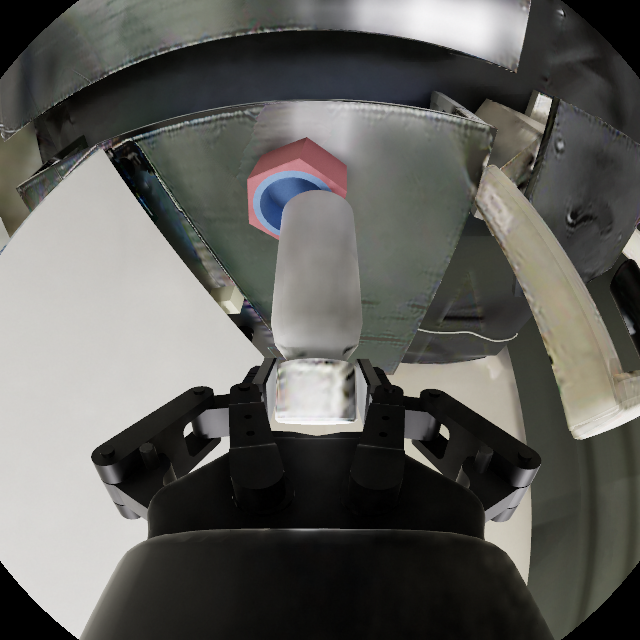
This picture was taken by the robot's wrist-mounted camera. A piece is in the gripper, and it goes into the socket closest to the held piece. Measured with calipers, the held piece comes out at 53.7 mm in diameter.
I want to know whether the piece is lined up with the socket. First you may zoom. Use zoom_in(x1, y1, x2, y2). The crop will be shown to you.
zoom_in(200, 90, 530, 420)
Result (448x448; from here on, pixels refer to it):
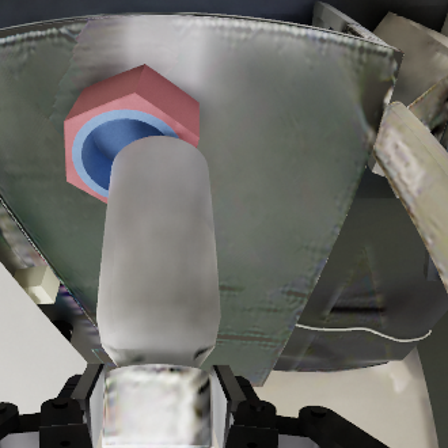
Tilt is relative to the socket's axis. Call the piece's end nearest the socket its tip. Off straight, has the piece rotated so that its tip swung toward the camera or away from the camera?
Toward the camera
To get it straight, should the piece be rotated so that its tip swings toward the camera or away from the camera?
Away from the camera
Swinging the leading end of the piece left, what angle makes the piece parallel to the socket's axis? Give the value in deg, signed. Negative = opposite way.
-6
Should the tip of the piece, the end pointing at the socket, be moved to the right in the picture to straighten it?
Yes
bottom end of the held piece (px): (159, 169)
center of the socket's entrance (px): (127, 159)
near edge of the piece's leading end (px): (169, 134)
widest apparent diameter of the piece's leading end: 92 px
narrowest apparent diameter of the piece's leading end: 64 px
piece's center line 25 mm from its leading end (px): (159, 202)
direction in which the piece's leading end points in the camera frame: [0.00, -0.91, 0.41]
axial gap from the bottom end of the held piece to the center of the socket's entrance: 8.5 mm
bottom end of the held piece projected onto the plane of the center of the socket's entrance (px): (161, 161)
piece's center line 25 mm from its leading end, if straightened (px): (156, 196)
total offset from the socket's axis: 19.4 mm
